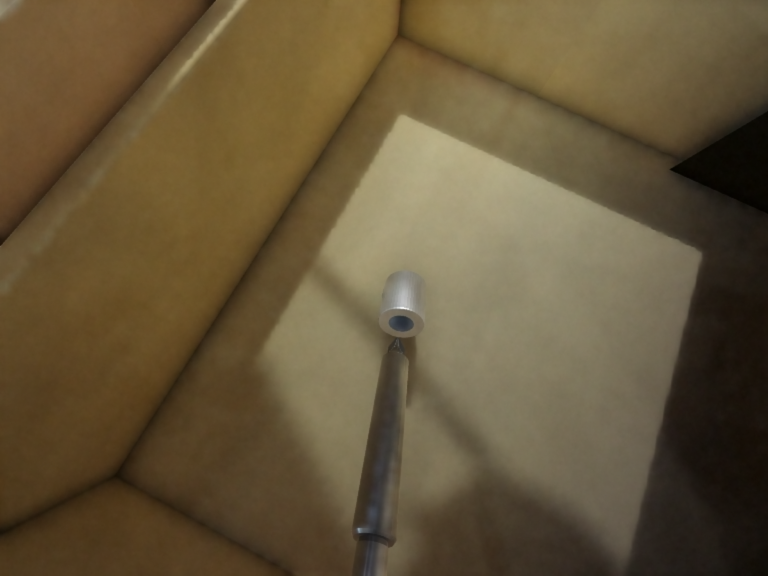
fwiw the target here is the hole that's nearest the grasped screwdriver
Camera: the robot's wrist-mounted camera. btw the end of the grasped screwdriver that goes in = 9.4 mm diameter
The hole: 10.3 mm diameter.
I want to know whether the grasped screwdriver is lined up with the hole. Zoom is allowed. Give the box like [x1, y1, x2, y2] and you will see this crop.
[320, 280, 480, 440]
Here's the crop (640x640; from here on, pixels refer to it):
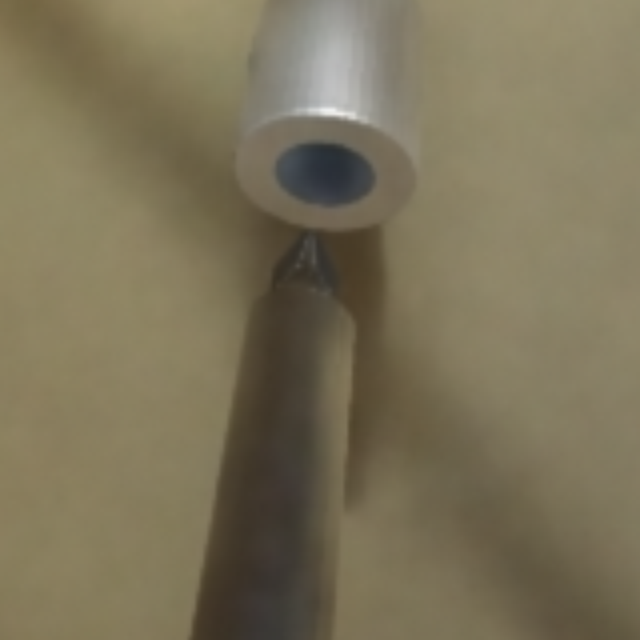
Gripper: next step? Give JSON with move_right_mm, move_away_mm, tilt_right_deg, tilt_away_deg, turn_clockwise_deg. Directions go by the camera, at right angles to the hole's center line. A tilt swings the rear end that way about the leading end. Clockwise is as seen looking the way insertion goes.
{"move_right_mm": 0.6, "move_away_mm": 1.6, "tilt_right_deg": 0, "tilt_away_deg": 11, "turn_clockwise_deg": 0}
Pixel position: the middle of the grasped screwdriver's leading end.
(311, 232)
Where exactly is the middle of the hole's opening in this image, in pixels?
(324, 175)
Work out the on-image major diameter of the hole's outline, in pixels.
102 px
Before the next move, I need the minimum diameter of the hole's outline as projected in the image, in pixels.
64 px
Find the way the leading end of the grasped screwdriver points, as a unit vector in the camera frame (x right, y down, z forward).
[0.13, -0.55, 0.83]
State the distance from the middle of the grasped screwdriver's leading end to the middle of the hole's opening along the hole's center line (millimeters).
8.3 mm
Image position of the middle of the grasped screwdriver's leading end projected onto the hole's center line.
(316, 243)
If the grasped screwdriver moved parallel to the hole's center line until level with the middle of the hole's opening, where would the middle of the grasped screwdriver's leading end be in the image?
(319, 164)
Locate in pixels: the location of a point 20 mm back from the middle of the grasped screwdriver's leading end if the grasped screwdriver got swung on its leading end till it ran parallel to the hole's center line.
(286, 432)
